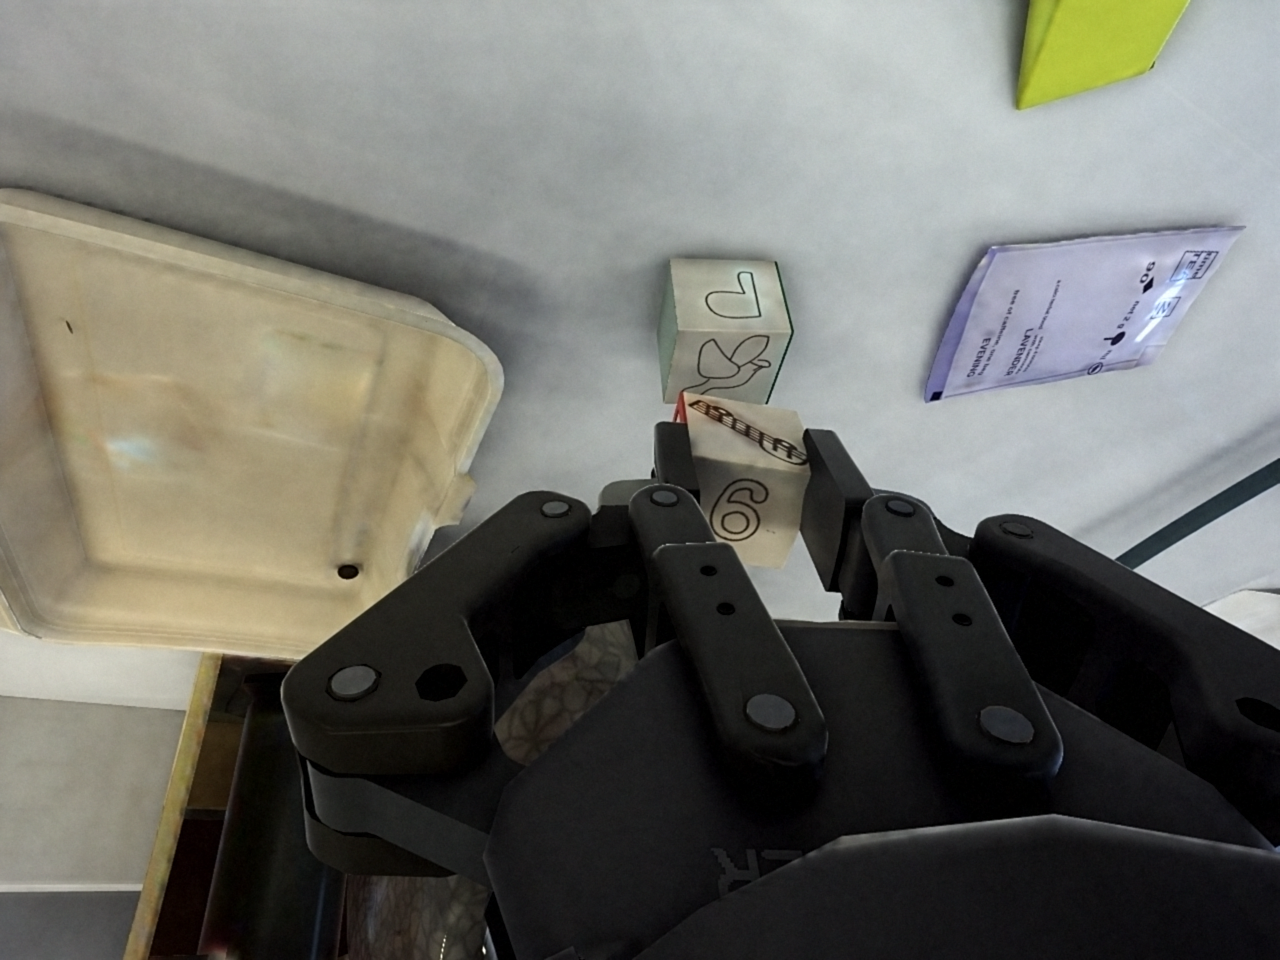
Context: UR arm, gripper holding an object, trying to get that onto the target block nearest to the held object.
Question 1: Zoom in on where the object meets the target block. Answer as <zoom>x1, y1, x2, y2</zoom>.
<zoom>530, 300, 870, 640</zoom>
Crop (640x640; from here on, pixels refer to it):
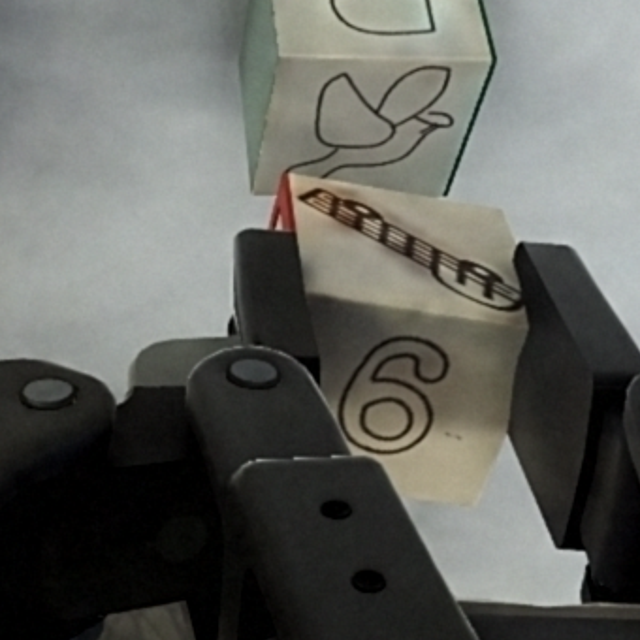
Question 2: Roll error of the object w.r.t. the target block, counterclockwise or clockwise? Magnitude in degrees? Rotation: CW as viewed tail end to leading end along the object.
Clockwise, 6°
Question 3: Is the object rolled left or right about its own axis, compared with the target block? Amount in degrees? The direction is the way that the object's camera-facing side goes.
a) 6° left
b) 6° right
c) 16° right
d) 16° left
b
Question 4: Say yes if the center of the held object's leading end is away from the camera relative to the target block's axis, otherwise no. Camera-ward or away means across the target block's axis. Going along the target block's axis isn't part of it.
Yes
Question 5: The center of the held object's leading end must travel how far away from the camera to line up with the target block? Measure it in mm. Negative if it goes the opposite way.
-2.3
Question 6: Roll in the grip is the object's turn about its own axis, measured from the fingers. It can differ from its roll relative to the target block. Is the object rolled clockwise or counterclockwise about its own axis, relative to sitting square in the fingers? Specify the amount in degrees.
Clockwise, 7°
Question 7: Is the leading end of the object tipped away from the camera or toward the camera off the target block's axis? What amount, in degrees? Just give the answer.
Away, 20°
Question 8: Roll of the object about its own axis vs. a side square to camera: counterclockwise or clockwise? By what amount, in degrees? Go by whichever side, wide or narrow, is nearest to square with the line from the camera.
Clockwise, 23°
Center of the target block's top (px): [368, 132]
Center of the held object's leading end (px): [366, 278]
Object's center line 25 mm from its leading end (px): [386, 388]
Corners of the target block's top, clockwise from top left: [277, 54], [499, 60], [447, 199], [249, 197]
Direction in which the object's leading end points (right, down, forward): [0.00, -0.58, 0.81]
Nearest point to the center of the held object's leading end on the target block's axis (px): [392, 263]
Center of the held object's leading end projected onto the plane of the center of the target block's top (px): [344, 147]
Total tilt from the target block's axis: 20°
